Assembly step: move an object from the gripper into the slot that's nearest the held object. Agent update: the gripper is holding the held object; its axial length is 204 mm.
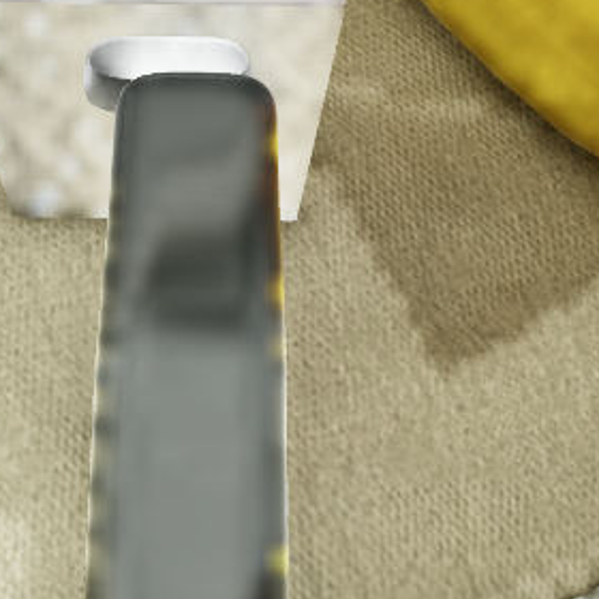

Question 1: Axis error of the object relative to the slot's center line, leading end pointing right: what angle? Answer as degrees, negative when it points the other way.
0

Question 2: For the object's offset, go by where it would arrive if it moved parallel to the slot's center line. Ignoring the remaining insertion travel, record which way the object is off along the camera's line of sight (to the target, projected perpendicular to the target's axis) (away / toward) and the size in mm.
Away, 2.0 mm

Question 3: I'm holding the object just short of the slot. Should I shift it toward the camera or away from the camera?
I should shift it toward the camera.

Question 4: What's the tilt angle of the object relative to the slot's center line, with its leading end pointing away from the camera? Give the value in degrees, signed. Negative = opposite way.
-8

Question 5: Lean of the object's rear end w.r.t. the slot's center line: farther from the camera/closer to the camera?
farther
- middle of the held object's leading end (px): x=196, y=94
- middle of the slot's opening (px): x=167, y=79
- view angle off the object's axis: 48 degrees
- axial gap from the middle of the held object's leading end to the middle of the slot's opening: 2.6 mm
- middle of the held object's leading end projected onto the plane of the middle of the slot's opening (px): x=196, y=86
